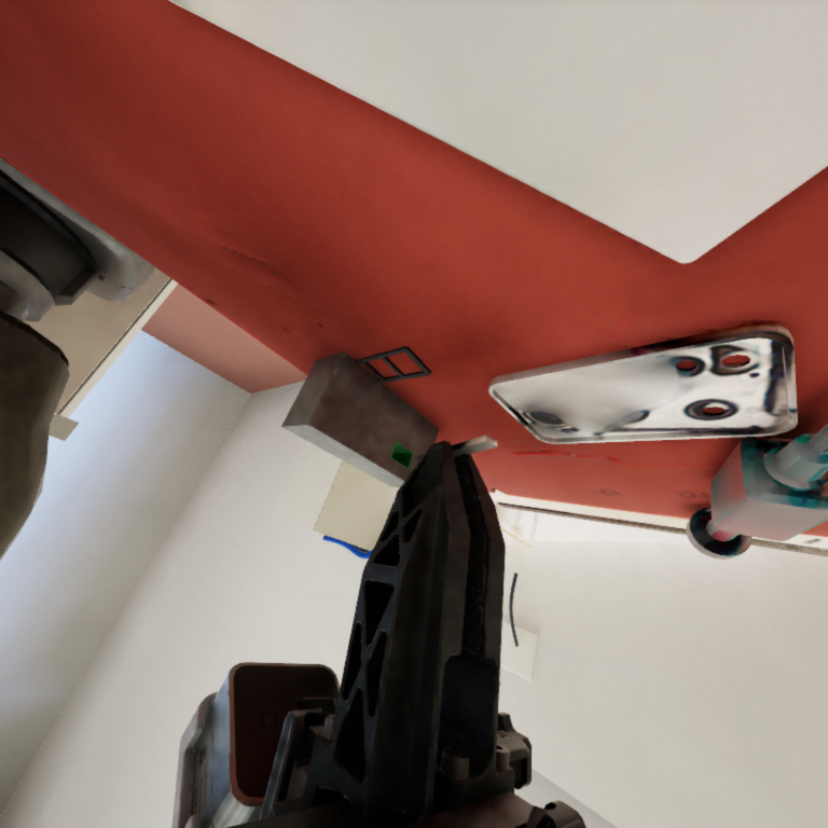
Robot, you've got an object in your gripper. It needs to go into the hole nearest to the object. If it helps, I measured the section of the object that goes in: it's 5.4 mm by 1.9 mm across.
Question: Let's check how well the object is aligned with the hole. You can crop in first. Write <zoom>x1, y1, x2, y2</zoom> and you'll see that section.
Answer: <zoom>310, 370, 490, 550</zoom>
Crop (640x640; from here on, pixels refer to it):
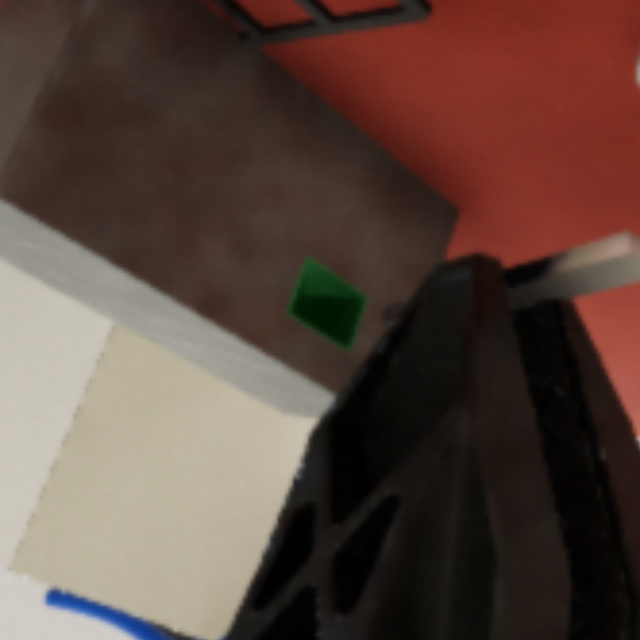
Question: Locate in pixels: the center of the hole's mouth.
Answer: [328, 304]
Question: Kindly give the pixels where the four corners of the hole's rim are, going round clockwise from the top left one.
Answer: [309, 259], [365, 297], [348, 349], [289, 312]
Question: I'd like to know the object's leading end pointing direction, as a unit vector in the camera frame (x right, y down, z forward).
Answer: [-0.67, 0.29, 0.68]
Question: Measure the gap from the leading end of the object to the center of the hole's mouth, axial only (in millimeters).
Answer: 13.0 mm
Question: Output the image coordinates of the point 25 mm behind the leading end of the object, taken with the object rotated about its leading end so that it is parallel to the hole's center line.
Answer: [607, 338]
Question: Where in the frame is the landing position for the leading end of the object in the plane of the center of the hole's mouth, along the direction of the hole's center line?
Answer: [303, 320]
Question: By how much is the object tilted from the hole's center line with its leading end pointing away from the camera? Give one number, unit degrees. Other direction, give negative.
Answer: 3
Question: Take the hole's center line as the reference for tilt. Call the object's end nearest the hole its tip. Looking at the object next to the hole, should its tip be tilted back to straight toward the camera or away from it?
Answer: Its tip should be tilted back toward the camera.
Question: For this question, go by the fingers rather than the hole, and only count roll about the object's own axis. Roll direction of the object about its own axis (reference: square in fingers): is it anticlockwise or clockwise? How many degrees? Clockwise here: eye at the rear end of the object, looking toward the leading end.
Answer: anticlockwise, 6°
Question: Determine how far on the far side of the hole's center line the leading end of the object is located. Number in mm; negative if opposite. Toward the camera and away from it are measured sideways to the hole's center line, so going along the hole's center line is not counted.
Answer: -3.6
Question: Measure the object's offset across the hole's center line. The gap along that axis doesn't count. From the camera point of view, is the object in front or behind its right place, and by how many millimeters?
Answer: In front, 3.6 mm
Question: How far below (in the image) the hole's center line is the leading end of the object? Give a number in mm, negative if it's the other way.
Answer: 1.9
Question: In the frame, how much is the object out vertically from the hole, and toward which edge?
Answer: 1.9 mm, toward the bottom edge
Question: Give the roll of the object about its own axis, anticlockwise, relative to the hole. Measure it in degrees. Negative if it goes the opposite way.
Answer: 9
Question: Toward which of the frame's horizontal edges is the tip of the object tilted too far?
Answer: Toward the bottom edge
